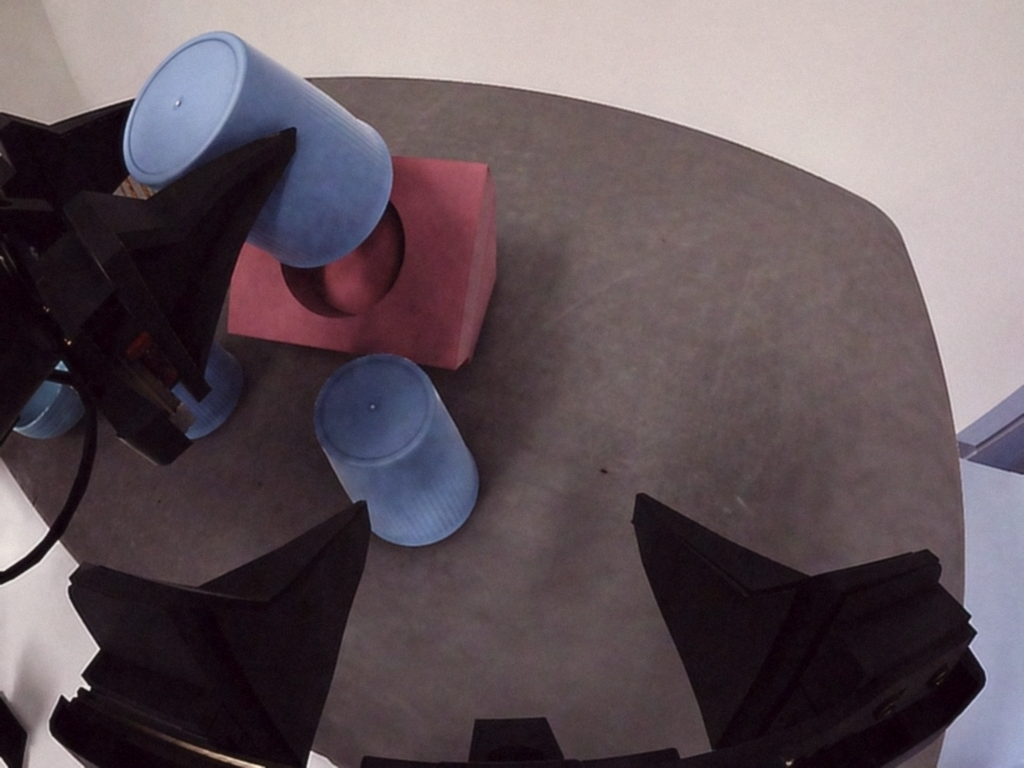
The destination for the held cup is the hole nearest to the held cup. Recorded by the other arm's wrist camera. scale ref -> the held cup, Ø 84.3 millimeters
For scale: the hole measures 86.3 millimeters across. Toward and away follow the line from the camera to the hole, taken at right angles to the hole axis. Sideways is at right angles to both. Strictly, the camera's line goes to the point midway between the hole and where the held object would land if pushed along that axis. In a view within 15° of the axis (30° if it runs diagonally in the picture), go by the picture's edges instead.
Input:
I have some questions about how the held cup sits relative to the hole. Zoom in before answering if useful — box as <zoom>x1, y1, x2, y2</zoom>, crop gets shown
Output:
<zoom>130, 30, 600, 500</zoom>
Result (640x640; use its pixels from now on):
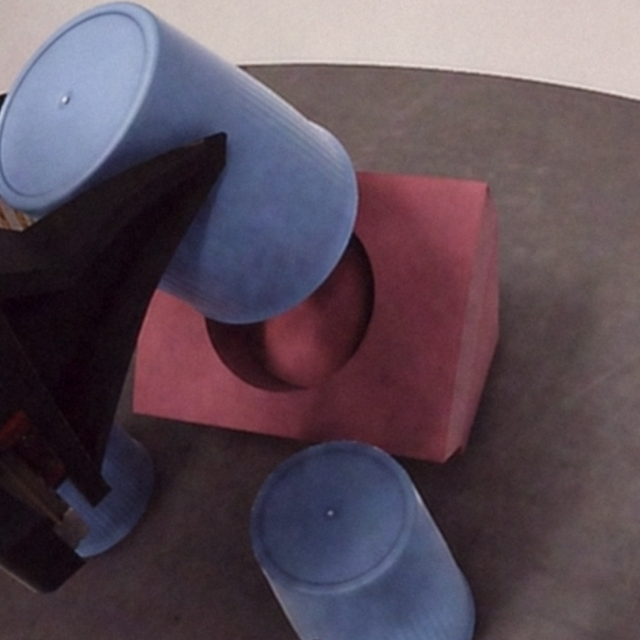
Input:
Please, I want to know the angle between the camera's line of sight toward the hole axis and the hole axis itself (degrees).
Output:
25°
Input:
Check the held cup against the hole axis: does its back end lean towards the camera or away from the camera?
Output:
Away
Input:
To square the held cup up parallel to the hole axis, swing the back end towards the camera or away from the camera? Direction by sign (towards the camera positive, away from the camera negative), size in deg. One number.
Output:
3
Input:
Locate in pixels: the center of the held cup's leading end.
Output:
[255, 216]
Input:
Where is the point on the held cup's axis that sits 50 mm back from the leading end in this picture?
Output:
[184, 172]
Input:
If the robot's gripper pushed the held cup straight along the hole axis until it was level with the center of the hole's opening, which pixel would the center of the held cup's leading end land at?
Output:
[300, 236]
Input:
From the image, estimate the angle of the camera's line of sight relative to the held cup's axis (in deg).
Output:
34°
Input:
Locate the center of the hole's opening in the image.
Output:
[284, 297]
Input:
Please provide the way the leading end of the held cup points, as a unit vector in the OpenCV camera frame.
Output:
[0.06, -0.10, 0.99]
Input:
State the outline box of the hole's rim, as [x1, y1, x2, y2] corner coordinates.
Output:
[204, 205, 374, 391]
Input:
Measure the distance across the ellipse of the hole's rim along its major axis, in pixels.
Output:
190 px
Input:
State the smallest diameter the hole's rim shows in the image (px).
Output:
167 px
